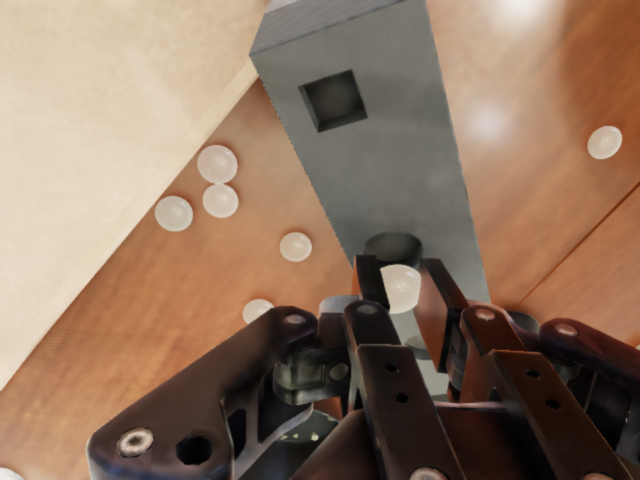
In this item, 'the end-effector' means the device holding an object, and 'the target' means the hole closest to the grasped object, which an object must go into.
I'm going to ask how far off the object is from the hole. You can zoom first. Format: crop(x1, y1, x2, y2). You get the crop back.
crop(330, 180, 460, 310)
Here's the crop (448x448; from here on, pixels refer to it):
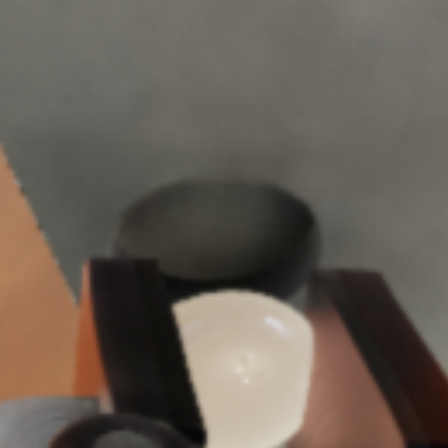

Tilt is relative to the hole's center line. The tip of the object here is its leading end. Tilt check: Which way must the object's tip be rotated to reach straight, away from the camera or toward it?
The tip must be rotated 5.8° toward the camera.

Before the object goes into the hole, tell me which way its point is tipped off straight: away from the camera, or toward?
Away

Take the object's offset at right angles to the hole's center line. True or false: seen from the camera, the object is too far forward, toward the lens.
False

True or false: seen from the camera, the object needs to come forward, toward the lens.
True

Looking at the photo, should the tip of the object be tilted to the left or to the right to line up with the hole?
To the right.

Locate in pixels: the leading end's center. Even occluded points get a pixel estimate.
(219, 348)

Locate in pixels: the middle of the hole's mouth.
(214, 251)

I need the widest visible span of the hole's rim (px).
216 px

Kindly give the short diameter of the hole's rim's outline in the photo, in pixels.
144 px

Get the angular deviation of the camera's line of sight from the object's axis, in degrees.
43.8 degrees

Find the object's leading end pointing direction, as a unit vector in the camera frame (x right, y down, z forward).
[-0.01, -0.62, 0.79]

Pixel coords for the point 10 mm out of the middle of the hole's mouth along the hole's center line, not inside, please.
(218, 322)

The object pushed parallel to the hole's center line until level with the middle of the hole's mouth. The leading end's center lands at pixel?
(214, 262)

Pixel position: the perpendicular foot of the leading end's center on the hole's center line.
(219, 337)

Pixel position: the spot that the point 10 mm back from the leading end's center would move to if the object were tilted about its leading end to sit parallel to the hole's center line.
(224, 426)
